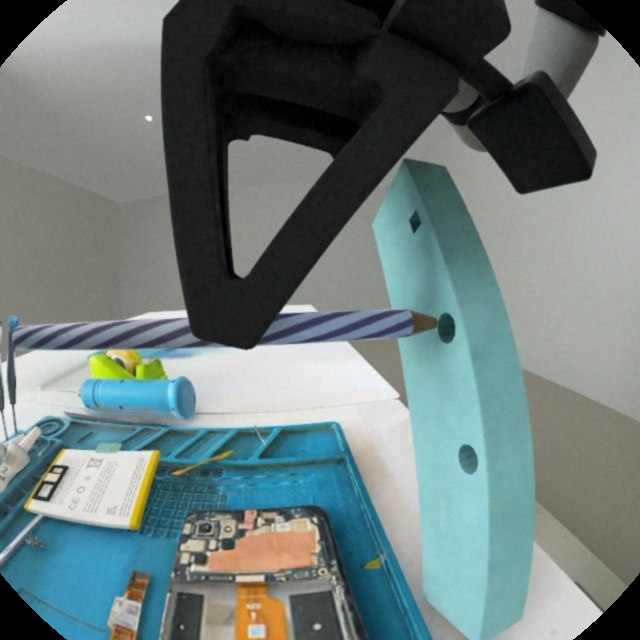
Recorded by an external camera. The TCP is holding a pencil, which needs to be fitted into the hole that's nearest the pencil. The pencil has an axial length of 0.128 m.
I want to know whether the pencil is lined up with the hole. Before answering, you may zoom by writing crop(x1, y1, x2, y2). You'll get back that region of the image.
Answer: crop(360, 250, 500, 390)
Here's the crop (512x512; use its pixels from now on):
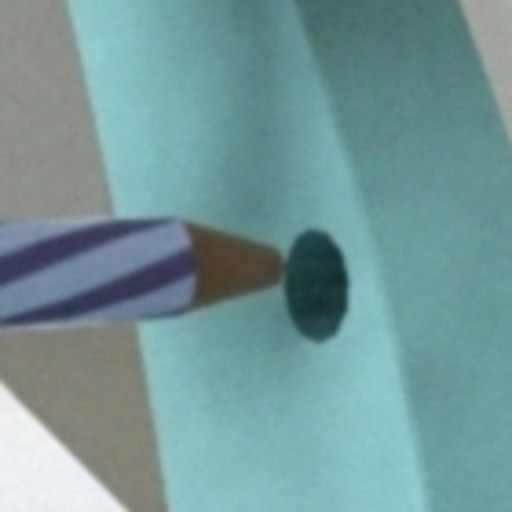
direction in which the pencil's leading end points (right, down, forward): [0.98, -0.04, 0.18]
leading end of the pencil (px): (275, 265)
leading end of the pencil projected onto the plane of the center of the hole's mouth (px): (316, 262)
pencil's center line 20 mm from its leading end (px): (32, 278)
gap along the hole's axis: 4.0 mm
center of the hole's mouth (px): (315, 286)
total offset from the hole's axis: 1.9 mm
